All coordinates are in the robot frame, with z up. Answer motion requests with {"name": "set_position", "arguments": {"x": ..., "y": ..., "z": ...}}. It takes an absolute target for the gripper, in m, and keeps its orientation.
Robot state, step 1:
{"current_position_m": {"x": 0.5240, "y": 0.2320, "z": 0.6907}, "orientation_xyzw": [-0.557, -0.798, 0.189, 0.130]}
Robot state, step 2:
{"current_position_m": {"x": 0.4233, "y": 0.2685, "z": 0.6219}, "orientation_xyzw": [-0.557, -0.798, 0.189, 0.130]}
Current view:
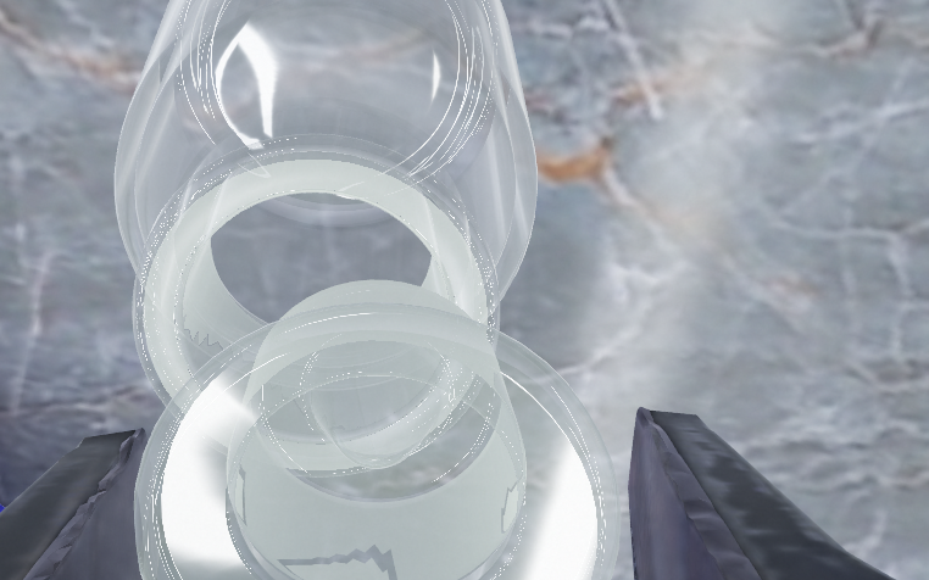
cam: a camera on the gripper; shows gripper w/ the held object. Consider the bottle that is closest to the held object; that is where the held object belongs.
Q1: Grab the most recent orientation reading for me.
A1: [-0.557, -0.798, 0.189, 0.130]
